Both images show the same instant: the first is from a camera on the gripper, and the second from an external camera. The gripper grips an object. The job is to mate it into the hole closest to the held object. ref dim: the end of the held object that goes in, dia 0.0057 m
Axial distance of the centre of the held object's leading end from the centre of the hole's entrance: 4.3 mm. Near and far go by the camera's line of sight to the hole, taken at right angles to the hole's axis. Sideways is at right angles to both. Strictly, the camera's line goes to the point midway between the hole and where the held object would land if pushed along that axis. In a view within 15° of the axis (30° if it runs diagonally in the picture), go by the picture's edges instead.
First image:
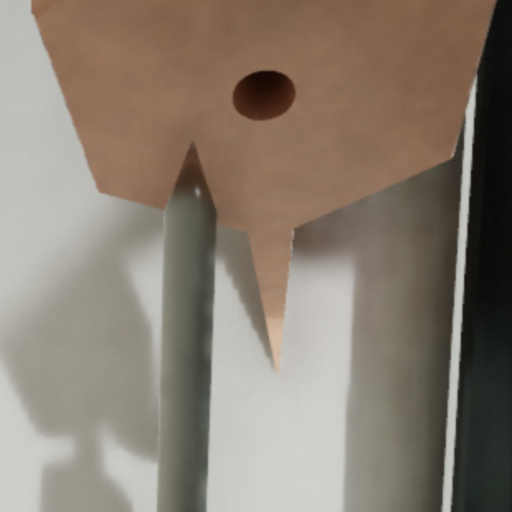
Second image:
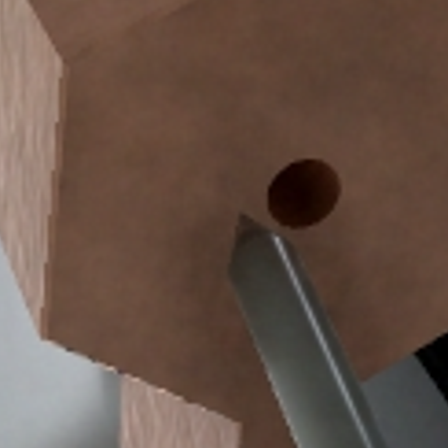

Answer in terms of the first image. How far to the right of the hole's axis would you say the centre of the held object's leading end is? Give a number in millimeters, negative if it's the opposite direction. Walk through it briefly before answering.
Leading end at (192, 138), hole at (263, 96)
Gap along the axis ≈ 4.3 mm
Pushed straight in, it lands at (194, 96)
Its miss has a component of 69.6 px to the left
Scale that way ≈ 9.79 px/mm
Offset = 69.6 / 9.79 = 7.1 mm
Final answer: -7.1

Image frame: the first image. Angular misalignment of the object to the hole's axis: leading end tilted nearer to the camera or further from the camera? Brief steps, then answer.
If it were straight, the object would be seen about 54° from end-on
It's seen about 63° from end-on
Its tail end leans 63 - 54 = 9° further from the camera, so its leading end points nearer to the camera
Final answer: Nearer
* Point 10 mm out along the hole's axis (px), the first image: (260, 196)
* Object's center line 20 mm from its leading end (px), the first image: (185, 348)
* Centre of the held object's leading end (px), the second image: (239, 211)
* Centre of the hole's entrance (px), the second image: (304, 194)
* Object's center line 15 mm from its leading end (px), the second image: (293, 335)
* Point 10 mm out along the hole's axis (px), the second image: (346, 252)
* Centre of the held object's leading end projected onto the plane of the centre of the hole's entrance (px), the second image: (223, 186)
